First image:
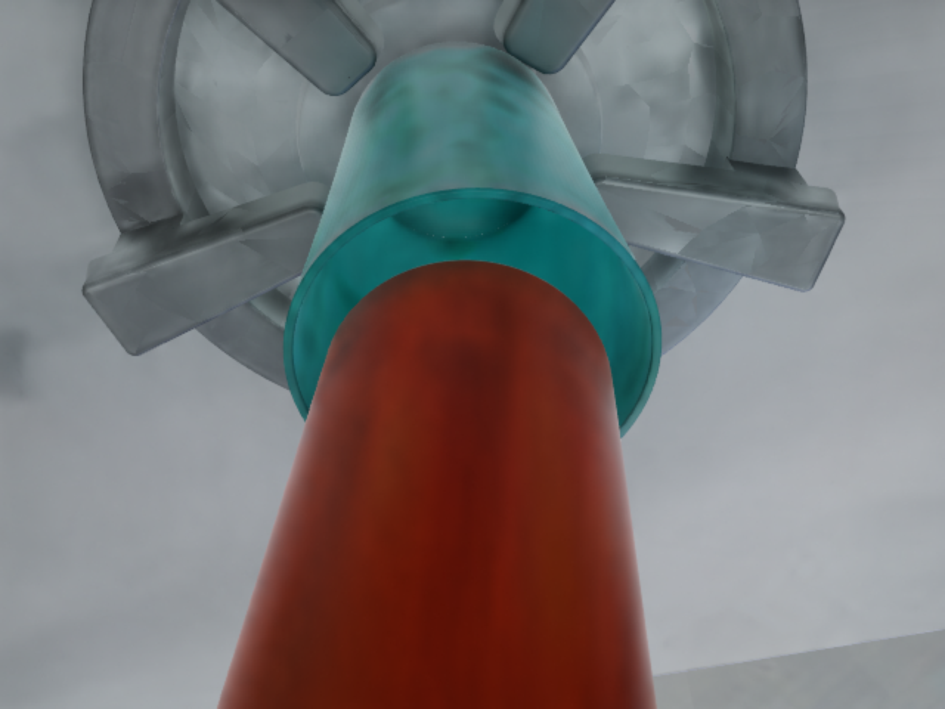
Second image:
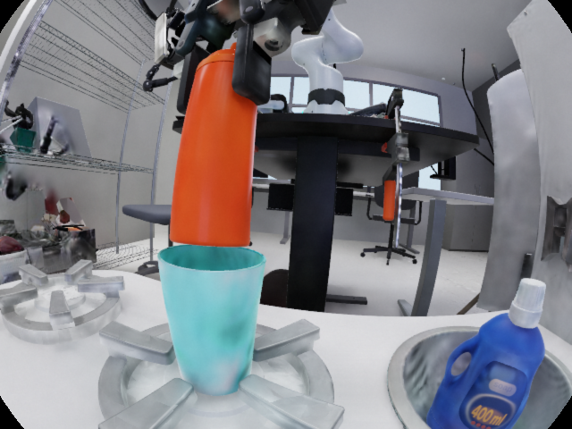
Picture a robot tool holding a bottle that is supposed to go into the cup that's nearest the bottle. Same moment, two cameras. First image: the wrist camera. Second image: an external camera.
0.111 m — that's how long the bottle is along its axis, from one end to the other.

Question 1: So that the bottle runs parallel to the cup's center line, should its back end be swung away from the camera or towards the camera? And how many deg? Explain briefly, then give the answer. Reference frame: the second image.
If it were straight, the bottle would be seen about 78° from end-on
It's seen about 87° from end-on
Its back end leans 87 - 78 = 9° away from the camera, so its leading end points towards the camera
Answer: towards, 9°
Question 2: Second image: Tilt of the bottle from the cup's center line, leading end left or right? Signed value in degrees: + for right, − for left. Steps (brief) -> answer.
Leading end at (209, 244)
50 mm back along its center line: (219, 136)
If it were straight, that would be at (218, 131)
The difference has a component of 2.6 px right
At about 2.15 px/mm, that's 2.6 / 2.15 = 1.2 mm
Its back end leans asin(1.2 / 50) = 1° that way, so its leading end points left
Answer: -1
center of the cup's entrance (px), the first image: (473, 361)
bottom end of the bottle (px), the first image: (467, 388)
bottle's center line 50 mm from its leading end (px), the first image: (442, 683)
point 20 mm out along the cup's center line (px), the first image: (481, 464)
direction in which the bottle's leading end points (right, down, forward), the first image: [0.04, -0.46, 0.89]
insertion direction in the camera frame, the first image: [-0.04, -0.57, 0.82]
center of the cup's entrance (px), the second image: (211, 254)
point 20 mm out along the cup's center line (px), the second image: (213, 209)
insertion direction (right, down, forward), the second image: [-0.07, 1.00, 0.06]
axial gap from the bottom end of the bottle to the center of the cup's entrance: 4.8 mm
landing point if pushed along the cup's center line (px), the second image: (209, 254)
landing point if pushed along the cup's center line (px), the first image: (466, 365)
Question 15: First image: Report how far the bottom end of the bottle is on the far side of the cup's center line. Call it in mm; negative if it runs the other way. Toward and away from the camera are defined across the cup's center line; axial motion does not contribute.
0.6
